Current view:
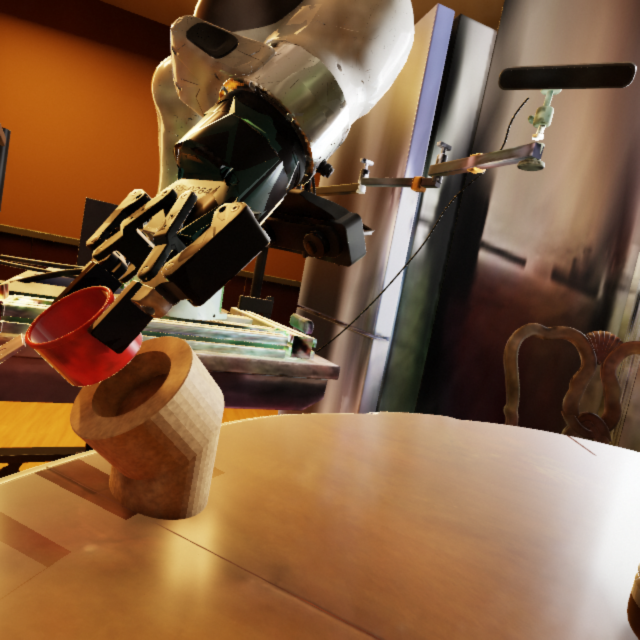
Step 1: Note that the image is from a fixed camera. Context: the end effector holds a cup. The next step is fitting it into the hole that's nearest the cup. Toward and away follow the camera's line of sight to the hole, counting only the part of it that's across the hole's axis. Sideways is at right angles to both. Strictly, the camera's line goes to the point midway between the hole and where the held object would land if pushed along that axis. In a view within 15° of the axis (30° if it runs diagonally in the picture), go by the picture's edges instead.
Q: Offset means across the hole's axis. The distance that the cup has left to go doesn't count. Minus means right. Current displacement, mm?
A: 1 mm

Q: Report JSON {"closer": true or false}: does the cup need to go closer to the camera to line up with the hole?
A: {"closer": true}
